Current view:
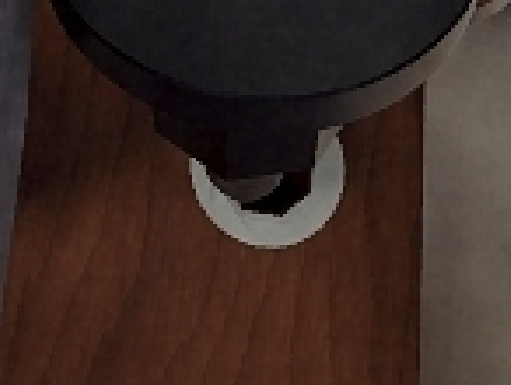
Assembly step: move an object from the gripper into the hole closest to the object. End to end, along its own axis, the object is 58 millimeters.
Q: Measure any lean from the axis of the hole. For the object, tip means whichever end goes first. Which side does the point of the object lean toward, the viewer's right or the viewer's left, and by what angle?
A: The viewer's left, 2°
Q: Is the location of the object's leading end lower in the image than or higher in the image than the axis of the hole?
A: Lower
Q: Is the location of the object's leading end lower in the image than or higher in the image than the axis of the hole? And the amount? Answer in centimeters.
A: 0.2 cm lower
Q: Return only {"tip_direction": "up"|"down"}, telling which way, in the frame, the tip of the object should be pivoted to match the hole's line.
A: {"tip_direction": "up"}
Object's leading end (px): (243, 173)
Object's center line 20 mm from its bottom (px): (247, 95)
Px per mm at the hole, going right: 7.7
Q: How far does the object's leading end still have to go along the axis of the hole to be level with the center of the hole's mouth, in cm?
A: Unclear from nearly end-on: roughly 0.4 to 2 cm. A look from the side would help.
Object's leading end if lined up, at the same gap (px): (268, 152)
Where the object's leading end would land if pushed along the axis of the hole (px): (243, 184)
